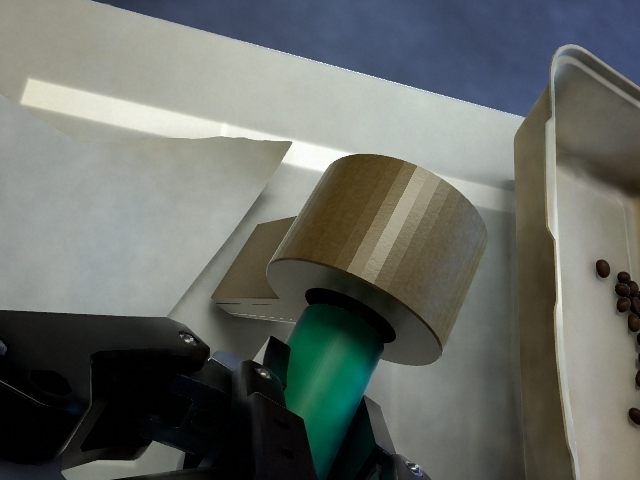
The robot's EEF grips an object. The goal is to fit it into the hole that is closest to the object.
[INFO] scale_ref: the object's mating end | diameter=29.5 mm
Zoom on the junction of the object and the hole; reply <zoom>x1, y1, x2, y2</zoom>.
<zoom>250, 230, 470, 450</zoom>
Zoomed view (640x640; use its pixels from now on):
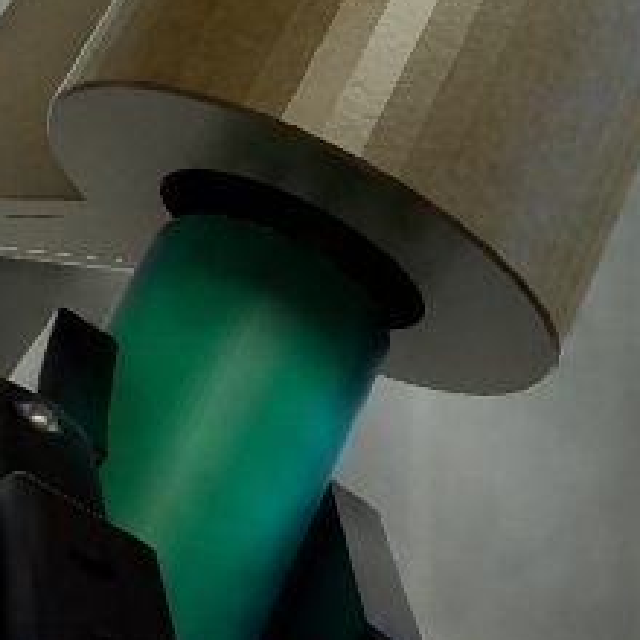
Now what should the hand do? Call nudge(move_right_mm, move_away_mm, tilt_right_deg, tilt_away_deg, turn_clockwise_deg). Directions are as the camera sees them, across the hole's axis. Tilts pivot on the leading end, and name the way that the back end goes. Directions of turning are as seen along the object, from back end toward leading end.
nudge(-0.2, -3.9, 0, 9, 0)
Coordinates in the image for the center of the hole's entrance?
(289, 251)
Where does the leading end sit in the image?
(269, 294)
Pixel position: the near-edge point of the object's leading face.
(297, 238)
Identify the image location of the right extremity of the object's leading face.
(387, 355)
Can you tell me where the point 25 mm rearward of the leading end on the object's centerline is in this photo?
(173, 488)
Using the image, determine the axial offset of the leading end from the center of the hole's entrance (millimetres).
4.2 mm
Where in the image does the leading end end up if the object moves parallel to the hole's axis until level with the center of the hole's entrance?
(285, 262)
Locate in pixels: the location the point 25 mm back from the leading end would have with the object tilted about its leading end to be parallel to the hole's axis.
(167, 496)
